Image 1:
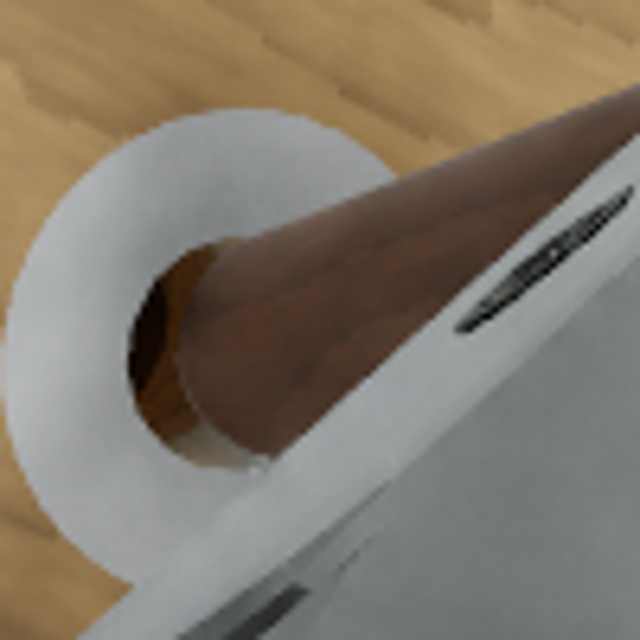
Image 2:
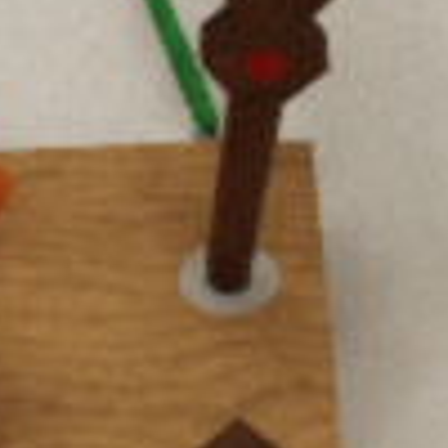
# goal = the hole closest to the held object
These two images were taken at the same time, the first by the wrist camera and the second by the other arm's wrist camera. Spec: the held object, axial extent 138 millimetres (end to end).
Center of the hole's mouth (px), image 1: (237,353)
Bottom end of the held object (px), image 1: (259,355)
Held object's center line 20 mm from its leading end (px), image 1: (426,298)
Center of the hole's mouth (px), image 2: (229,277)
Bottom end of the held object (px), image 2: (227,272)
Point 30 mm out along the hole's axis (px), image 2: (227,182)
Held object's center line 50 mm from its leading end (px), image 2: (250,132)
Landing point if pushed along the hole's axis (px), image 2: (227,278)
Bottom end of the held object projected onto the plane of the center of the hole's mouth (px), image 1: (244,352)

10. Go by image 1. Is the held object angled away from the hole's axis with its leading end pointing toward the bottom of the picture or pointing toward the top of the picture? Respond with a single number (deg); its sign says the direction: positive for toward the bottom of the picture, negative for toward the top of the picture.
11

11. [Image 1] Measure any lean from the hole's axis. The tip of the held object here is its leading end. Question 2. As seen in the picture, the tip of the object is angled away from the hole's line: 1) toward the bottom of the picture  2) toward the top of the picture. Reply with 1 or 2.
1
